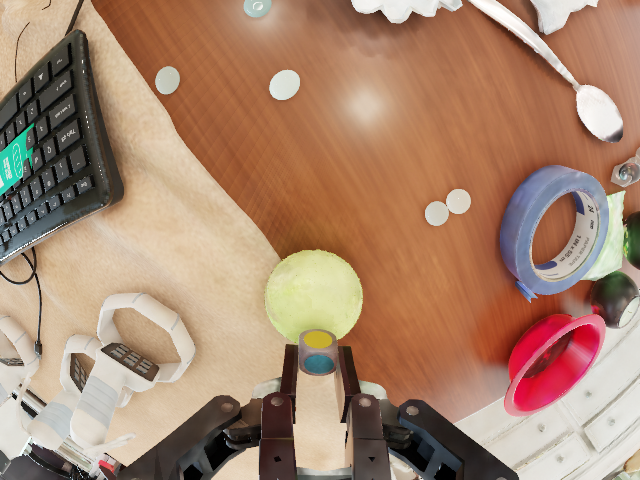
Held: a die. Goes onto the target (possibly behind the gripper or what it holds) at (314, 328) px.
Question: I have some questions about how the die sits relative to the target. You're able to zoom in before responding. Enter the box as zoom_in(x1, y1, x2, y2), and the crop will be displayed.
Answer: zoom_in(260, 280, 360, 380)
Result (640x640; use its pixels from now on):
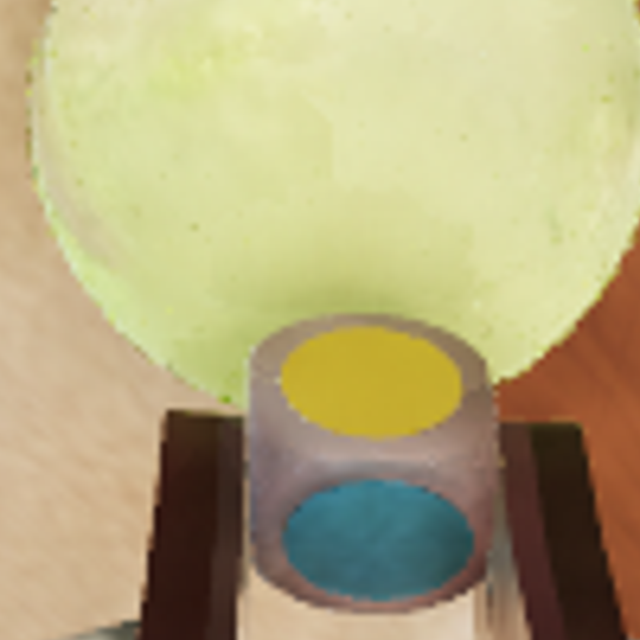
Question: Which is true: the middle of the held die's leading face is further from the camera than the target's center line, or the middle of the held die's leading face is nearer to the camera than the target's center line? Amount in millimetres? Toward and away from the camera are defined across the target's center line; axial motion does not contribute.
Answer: Further, 3.0 mm
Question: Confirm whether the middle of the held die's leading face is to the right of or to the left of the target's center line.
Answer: Right
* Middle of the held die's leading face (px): (362, 391)
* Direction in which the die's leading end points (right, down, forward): [-0.04, -0.37, 0.93]
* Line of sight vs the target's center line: 38°
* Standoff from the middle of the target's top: 8.0 mm
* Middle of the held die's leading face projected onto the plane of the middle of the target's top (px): (360, 334)
